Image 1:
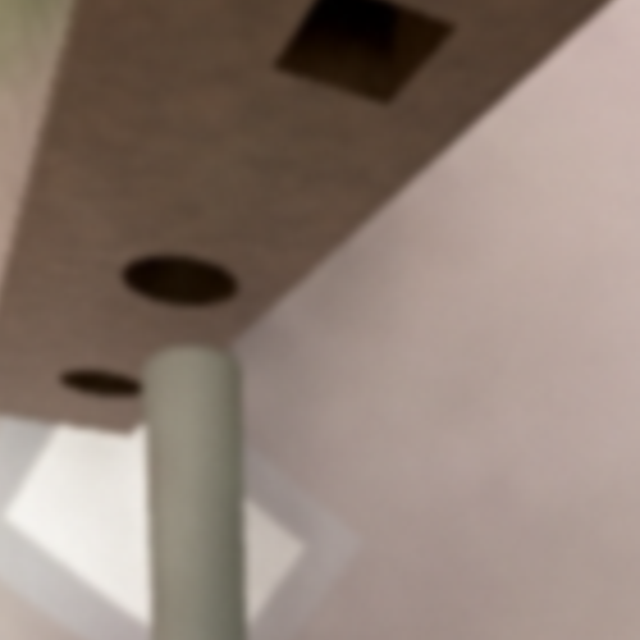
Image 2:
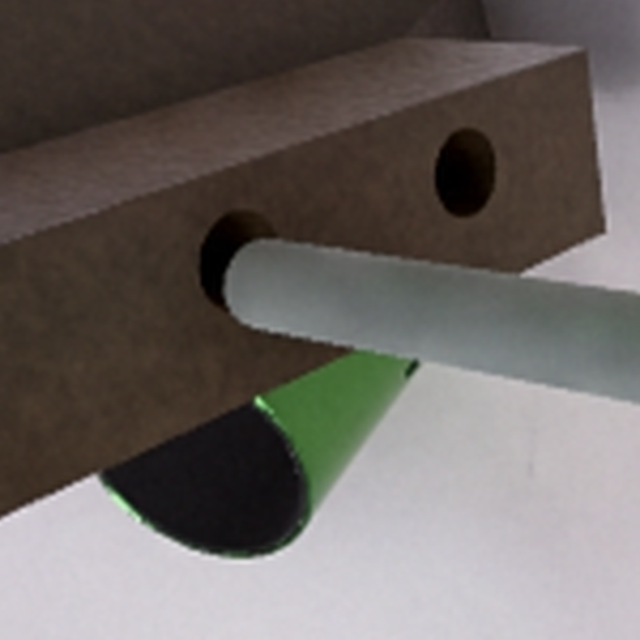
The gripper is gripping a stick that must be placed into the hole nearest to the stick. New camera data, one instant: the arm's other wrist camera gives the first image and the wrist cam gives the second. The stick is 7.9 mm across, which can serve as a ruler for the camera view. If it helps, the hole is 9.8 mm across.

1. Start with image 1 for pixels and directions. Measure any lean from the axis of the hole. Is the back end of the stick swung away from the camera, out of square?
No
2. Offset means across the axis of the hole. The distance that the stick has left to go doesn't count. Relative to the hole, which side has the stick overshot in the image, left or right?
Right
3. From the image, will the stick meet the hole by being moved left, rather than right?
Yes
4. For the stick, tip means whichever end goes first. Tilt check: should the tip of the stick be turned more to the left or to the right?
right
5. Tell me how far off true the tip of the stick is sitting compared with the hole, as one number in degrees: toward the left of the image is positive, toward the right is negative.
5°
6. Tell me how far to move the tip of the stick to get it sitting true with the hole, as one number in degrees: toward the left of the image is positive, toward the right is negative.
-5°
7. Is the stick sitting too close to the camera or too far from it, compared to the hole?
Too close
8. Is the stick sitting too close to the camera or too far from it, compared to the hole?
Too close
